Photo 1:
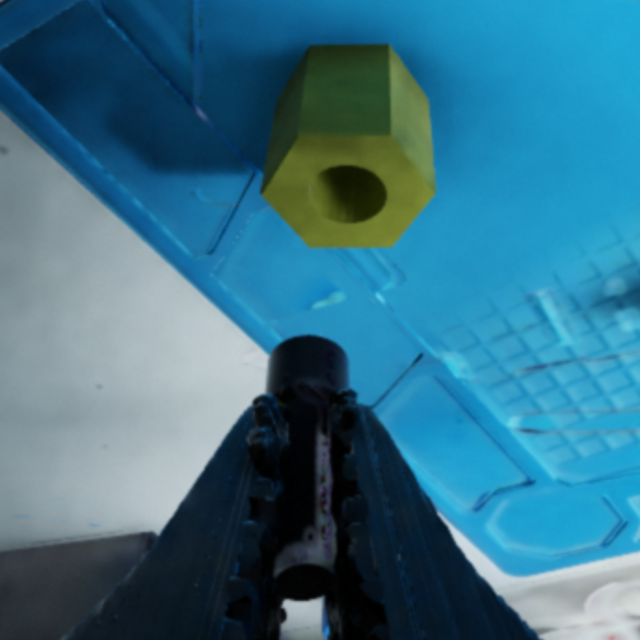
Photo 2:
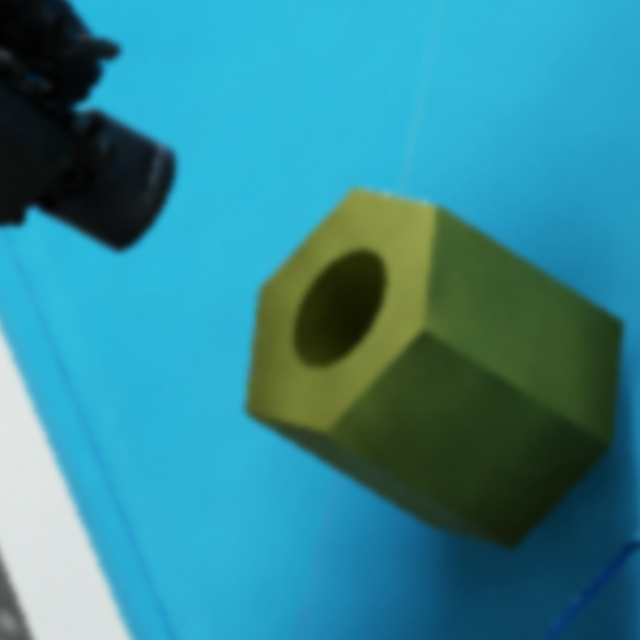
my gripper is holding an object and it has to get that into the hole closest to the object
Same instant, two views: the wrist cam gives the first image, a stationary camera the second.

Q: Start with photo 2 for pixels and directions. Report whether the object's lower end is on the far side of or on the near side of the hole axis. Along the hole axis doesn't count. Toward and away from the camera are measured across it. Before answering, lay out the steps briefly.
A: Photo 2: leading end at x=142, y=199, hole at x=339, y=308
Photo 1: leading end at x=308, y=365, hole at x=347, y=194
Let g be the gap along the axis, d the offset away from photo 2's camera, and s the offset downward in photo 2
s ≈ 1.0 mm
In photo 2 it looks 20.1 mm out along the axis: 0.83 g + 0.56 d = 20.1
In photo 1 it looks 21.8 mm out along the axis: 0.68 g - 0.59 d - 0.43 s = 21.8
Solving: g = 27.9 mm, d = -5.5 mm
So: near side

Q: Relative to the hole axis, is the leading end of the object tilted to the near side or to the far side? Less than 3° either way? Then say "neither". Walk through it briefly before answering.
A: If it were straight, the object would be seen about 57° from end-on
It's seen about 67° from end-on
Its tail end leans 67 - 57 = 10° to the far side, so its leading end points to the near side
So: near side
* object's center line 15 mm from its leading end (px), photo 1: x=306, y=467
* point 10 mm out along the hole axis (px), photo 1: x=345, y=243
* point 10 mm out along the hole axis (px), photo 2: x=262, y=260
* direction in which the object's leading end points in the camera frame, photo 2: [0.80, 0.44, 0.42]
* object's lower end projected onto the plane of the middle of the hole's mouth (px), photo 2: x=362, y=335
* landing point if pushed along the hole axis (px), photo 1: x=321, y=211

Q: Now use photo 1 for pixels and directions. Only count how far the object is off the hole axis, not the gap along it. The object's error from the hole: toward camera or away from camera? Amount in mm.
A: Away from camera, 3.9 mm.

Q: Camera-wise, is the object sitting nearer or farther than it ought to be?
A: farther
